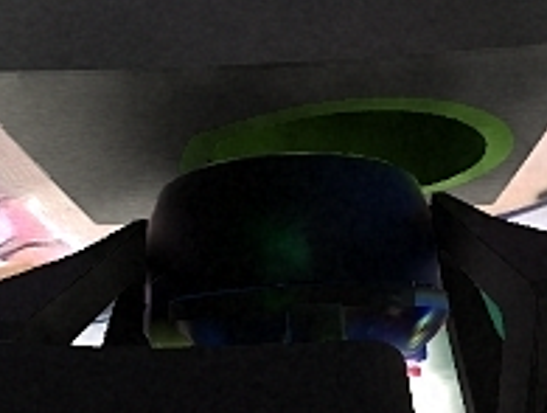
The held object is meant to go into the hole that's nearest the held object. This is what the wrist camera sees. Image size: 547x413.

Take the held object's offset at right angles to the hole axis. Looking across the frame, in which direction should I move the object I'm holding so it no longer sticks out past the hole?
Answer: To the right.

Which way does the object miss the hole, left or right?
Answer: left

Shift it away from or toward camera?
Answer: Away

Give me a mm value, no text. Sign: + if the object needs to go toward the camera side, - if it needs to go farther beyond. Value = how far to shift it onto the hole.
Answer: -7.7

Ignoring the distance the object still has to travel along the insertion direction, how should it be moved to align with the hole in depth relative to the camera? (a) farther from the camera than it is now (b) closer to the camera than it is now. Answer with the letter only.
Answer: a
